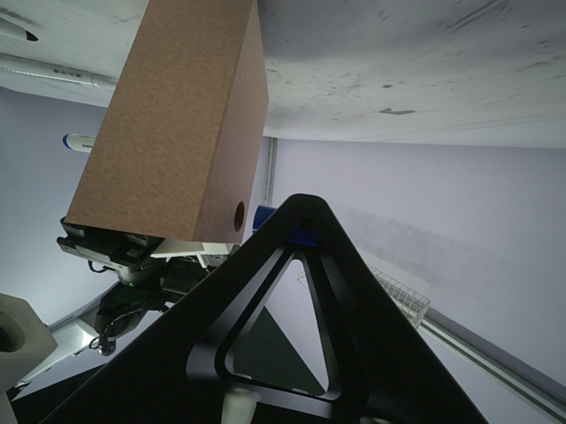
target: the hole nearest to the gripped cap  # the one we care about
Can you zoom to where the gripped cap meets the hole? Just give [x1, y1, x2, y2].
[200, 170, 300, 270]
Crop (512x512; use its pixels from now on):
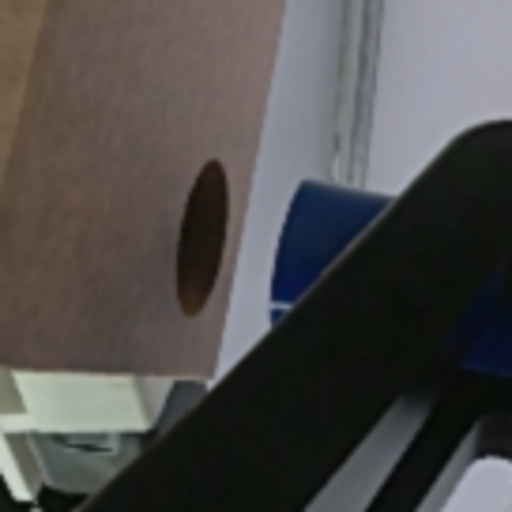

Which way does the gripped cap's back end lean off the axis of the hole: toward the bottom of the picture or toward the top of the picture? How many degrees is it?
3 deg down

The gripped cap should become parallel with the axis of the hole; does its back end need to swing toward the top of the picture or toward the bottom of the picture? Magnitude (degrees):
3 deg up

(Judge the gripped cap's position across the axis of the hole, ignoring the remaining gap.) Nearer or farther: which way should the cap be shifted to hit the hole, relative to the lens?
Farther

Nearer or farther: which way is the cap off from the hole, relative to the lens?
Nearer
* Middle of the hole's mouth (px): [204, 238]
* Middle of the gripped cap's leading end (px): [291, 254]
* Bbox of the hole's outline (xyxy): [176, 159, 228, 318]
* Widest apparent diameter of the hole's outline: 161 px
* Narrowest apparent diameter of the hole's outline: 46 px
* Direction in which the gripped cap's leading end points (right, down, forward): [-0.98, -0.19, 0.06]
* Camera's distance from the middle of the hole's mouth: 8.5 cm
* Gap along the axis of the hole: 8 mm
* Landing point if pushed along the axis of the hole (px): [198, 241]
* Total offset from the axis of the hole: 2 mm
